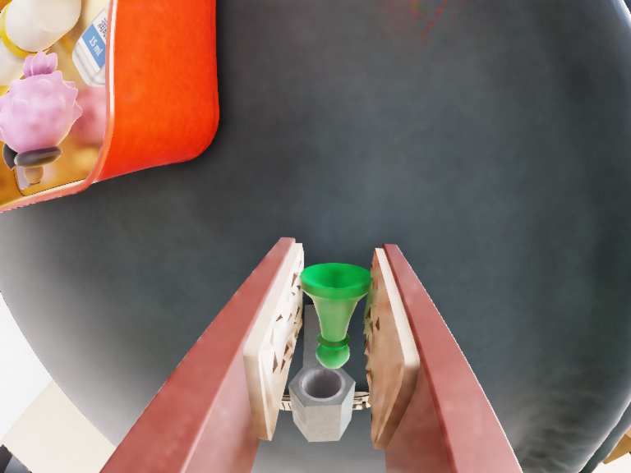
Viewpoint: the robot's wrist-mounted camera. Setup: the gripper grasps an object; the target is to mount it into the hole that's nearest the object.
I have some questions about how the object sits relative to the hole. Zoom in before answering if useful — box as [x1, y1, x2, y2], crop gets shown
[250, 230, 480, 460]
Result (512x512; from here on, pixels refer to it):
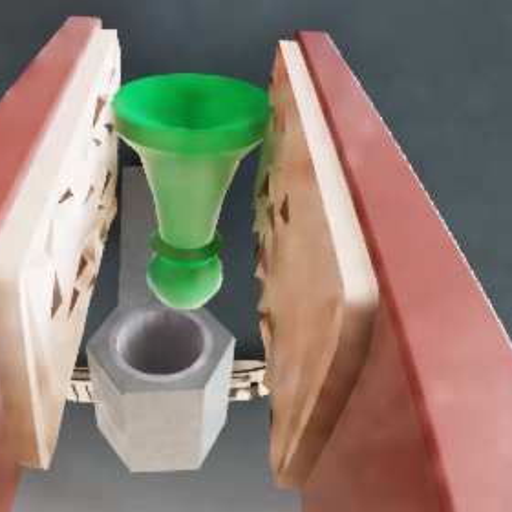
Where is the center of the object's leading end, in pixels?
[183, 299]
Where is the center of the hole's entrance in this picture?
[160, 341]
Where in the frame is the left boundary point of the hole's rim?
[116, 340]
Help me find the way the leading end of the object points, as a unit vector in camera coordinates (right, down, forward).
[-0.01, 0.97, 0.23]
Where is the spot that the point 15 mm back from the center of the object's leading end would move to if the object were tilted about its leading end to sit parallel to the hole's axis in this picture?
[184, 204]
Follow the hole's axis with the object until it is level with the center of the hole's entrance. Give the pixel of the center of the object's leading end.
[182, 359]
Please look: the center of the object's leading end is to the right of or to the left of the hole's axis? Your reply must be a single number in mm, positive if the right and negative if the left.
2.9
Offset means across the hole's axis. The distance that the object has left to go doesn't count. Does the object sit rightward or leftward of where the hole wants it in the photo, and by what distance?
Rightward, 2.9 mm
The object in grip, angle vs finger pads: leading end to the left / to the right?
right
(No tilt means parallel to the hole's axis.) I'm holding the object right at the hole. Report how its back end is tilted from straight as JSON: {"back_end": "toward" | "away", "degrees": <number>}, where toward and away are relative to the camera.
{"back_end": "away", "degrees": 7}
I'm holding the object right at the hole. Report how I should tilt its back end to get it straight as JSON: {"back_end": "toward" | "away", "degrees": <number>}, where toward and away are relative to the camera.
{"back_end": "toward", "degrees": 7}
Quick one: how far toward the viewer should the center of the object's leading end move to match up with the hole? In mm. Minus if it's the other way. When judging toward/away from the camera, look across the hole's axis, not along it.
-3.3
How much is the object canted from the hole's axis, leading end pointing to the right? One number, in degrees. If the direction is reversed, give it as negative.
-2
